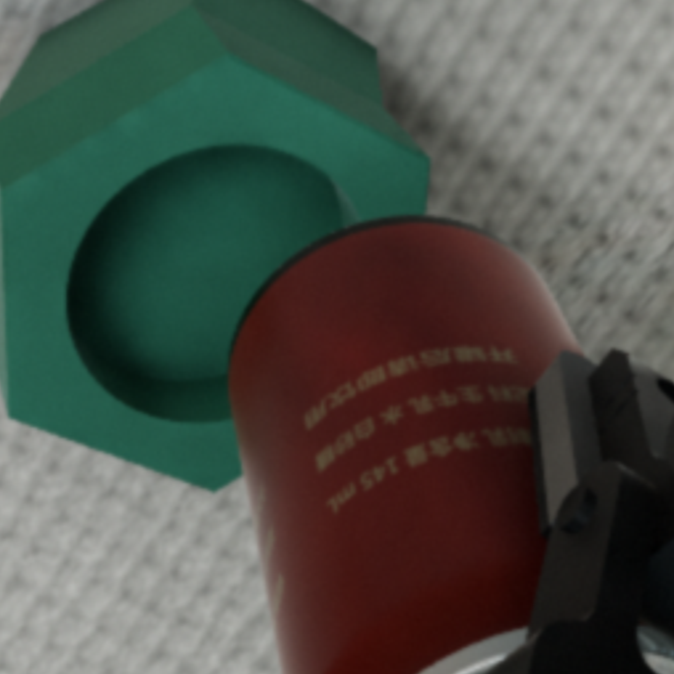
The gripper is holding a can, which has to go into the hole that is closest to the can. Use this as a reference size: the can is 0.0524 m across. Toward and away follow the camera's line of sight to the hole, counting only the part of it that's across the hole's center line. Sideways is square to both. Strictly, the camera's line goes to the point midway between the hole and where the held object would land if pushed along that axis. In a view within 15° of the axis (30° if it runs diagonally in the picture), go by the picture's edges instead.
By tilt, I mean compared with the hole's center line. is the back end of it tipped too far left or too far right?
left
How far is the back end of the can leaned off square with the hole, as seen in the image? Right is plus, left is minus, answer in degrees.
-9°
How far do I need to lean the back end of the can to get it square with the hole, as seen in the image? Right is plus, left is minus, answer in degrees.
9°
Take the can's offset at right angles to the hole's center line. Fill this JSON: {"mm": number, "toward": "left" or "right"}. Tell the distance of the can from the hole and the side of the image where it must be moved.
{"mm": 17.6, "toward": "left"}
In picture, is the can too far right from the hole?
Yes
